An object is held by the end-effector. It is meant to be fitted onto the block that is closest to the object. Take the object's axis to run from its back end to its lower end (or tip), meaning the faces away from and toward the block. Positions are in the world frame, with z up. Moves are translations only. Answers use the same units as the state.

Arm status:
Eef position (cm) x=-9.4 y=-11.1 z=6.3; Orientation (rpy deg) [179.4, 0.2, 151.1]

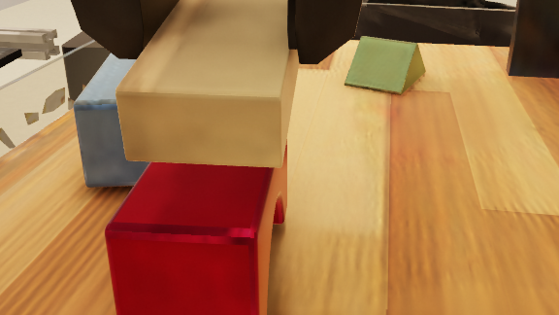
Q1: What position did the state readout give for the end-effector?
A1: x=-9.4 y=-11.1 z=6.3

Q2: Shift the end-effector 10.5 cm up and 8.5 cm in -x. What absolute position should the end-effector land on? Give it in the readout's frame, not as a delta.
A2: x=-17.9 y=-11.1 z=16.8
